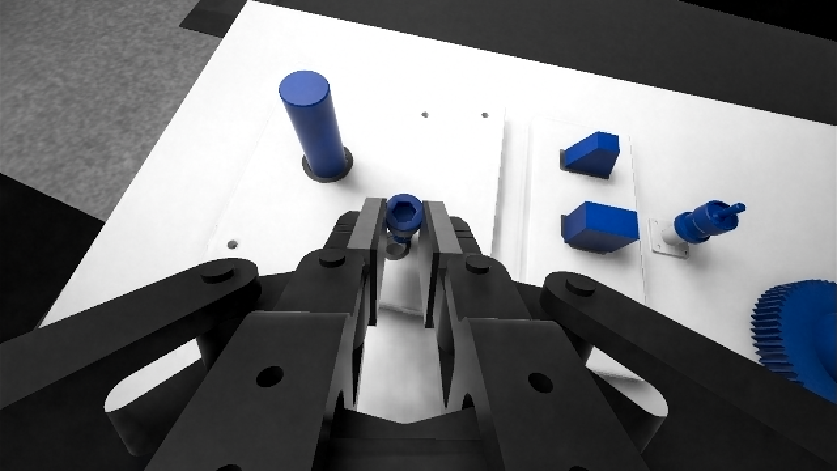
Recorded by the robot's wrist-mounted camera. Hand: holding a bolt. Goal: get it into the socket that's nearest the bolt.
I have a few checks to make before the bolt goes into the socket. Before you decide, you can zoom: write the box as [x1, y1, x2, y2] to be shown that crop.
[340, 140, 480, 280]
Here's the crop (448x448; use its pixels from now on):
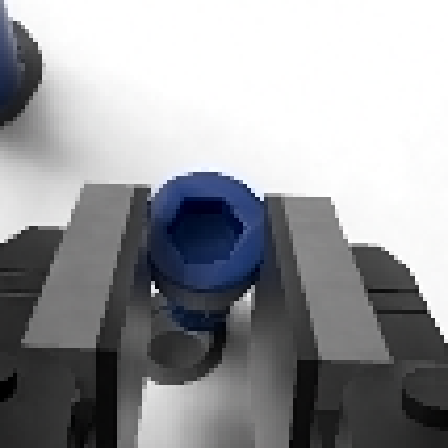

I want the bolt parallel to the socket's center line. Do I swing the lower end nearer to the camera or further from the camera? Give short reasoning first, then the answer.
If it were straight, the bolt would be seen about 22° from end-on
It's seen about 15° from end-on
Its top leans 22 - 15 = 7° nearer to the camera, so its lower end points further from the camera
=> nearer

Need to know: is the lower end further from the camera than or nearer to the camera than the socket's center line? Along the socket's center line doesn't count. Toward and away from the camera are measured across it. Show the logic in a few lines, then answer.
Lower end at (199, 302), socket at (176, 336)
Gap along the axis ≈ 1.9 mm
Pushed straight in, it lands at (198, 307)
Its miss has a component of 30.3 px further from the camera
Scale that way ≈ 7.37 px/mm
Offset = 30.3 / 7.37 = 4.1 mm
=> further
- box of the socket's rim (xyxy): [141, 303, 211, 369]
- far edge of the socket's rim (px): (179, 303)
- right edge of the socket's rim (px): (211, 338)
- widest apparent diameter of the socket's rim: 70 px
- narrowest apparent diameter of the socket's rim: 65 px
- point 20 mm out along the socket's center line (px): (179, 273)
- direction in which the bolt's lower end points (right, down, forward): [-0.07, 0.25, 0.97]
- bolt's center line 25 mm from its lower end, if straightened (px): (208, 211)
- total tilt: 7°
